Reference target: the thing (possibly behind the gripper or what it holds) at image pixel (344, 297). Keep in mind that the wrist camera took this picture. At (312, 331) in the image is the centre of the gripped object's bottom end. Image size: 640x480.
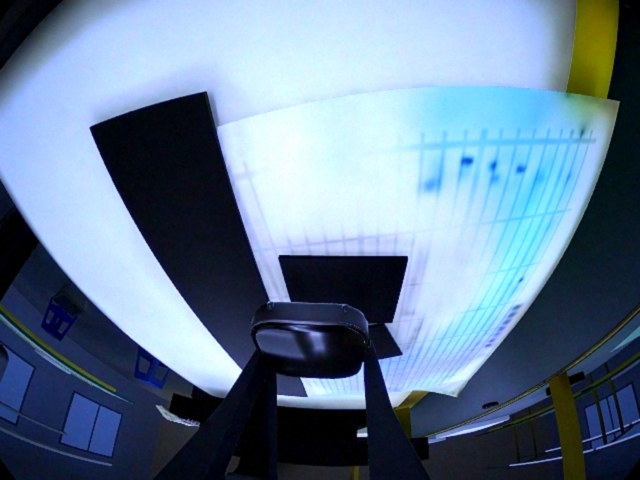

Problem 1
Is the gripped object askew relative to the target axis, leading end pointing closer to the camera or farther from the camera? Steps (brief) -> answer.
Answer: If it were straight, the gripped object would be seen about 64° from end-on
It's seen about 61° from end-on
Its rear end leans 64 - 61 = 3° closer to the camera, so its leading end points farther from the camera
=> farther
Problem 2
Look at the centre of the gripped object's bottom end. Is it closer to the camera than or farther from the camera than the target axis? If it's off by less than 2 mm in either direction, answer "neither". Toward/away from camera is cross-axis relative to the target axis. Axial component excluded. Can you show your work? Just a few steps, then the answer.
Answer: Leading end at (312, 331), target at (344, 297)
Gap along the axis ≈ 21.1 mm
Pushed straight on, it lands at (315, 289)
Its miss has a component of 6.5 px closer to the camera
Scale that way ≈ 1.25 px/mm
Offset = 6.5 / 1.25 = 5.2 mm
=> closer
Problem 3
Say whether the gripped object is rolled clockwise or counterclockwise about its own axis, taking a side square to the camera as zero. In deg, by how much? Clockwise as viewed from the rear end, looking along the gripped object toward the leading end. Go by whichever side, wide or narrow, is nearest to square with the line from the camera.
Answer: counterclockwise, 5 degrees
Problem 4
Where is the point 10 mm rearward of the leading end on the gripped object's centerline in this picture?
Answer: (310, 353)
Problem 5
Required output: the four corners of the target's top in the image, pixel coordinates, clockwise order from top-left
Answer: (277, 257), (413, 258), (392, 323), (294, 322)
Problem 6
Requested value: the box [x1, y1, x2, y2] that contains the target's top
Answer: [277, 257, 413, 323]
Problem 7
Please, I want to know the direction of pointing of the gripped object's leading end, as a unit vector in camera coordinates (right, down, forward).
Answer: [0.06, -0.65, 0.75]
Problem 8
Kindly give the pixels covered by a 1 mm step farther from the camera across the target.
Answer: 1.2
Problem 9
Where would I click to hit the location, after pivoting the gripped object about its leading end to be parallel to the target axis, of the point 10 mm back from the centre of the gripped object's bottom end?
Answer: (310, 354)
